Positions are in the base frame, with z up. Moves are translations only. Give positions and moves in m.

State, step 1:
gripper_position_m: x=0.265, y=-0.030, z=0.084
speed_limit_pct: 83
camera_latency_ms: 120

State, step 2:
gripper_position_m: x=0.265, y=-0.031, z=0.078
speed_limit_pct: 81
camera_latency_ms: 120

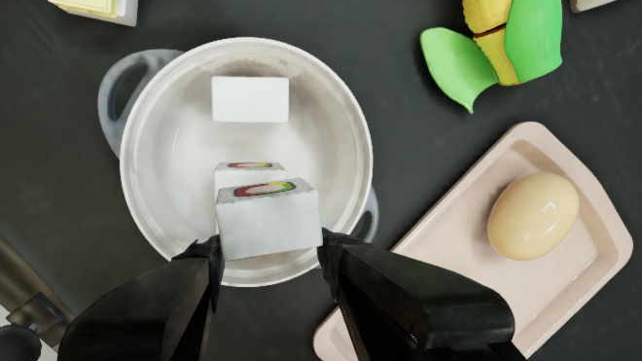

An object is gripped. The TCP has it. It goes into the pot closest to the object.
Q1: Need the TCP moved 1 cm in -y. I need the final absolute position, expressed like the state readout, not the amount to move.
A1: x=0.265, y=-0.041, z=0.078

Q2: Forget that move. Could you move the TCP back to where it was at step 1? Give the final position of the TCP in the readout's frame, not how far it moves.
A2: x=0.265, y=-0.030, z=0.084
